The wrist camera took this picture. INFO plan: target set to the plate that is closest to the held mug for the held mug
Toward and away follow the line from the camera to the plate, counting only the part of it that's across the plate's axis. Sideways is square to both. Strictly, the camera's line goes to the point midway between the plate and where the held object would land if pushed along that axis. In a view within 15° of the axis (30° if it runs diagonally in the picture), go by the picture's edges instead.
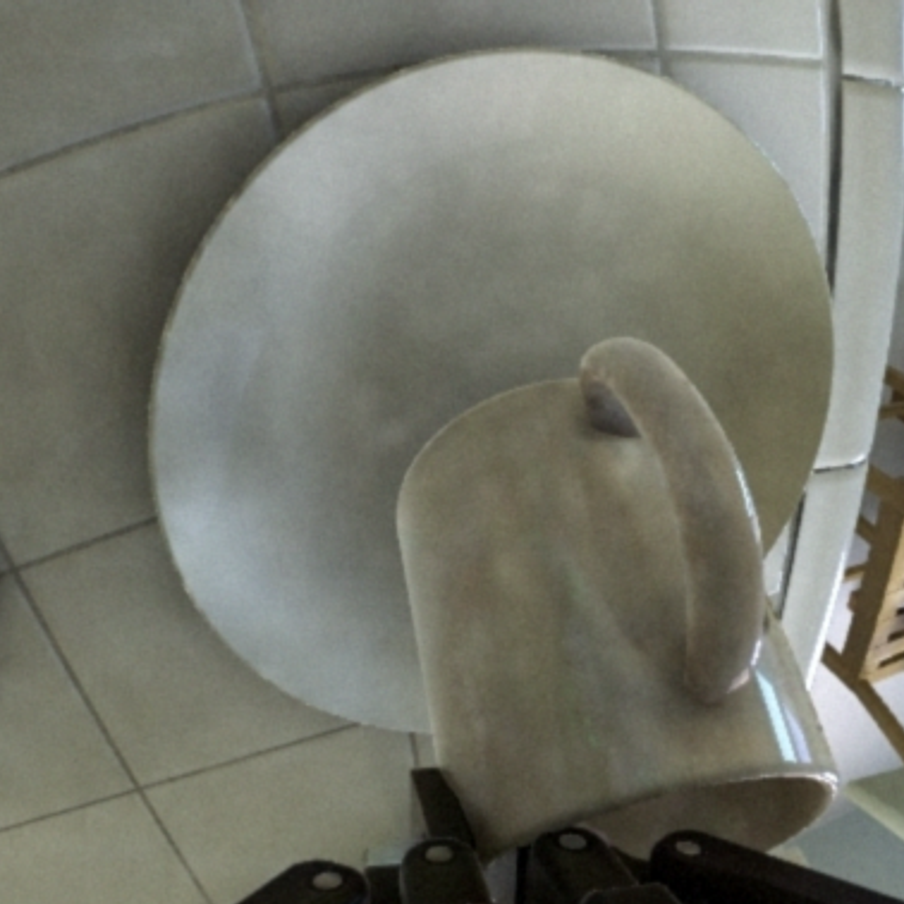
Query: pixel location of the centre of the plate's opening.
[547, 450]
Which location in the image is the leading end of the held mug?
[547, 495]
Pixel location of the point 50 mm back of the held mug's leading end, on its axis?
[598, 653]
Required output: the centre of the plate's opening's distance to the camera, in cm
22.3 cm
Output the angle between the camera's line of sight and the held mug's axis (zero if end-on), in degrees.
49 degrees
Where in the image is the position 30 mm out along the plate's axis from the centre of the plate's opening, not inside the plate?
[597, 501]
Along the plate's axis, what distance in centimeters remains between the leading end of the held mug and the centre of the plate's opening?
1.44 cm
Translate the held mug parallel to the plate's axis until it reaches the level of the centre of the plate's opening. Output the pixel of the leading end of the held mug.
[525, 470]
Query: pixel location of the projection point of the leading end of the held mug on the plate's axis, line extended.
[570, 473]
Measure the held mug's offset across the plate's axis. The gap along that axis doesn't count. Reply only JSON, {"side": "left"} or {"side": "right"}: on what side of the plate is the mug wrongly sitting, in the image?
{"side": "left"}
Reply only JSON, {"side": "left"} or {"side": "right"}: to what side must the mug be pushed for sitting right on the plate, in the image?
{"side": "right"}
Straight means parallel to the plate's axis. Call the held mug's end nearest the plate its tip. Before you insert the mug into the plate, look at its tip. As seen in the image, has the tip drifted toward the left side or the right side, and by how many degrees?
The right side, 17 degrees
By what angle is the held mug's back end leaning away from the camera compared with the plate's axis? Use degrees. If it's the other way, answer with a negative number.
8
